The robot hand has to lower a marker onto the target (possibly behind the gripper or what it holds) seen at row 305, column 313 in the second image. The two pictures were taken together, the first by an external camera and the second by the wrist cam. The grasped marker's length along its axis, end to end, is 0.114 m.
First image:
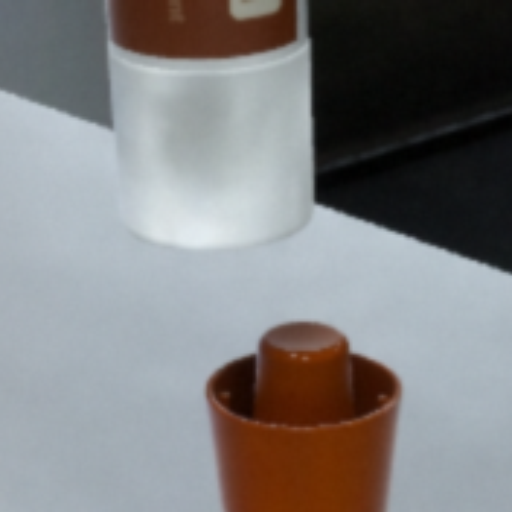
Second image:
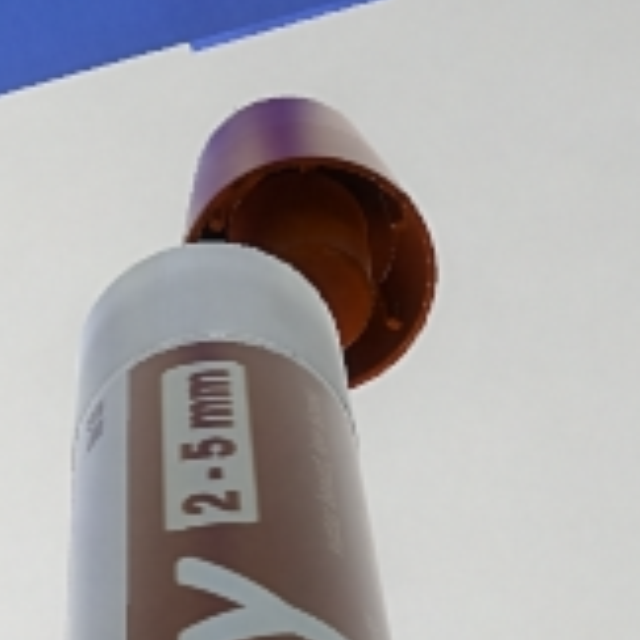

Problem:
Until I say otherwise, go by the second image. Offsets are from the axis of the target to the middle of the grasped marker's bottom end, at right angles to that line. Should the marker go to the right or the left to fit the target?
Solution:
It should go to the right.
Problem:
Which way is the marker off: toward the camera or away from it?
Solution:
Toward the camera, 2.5 mm.
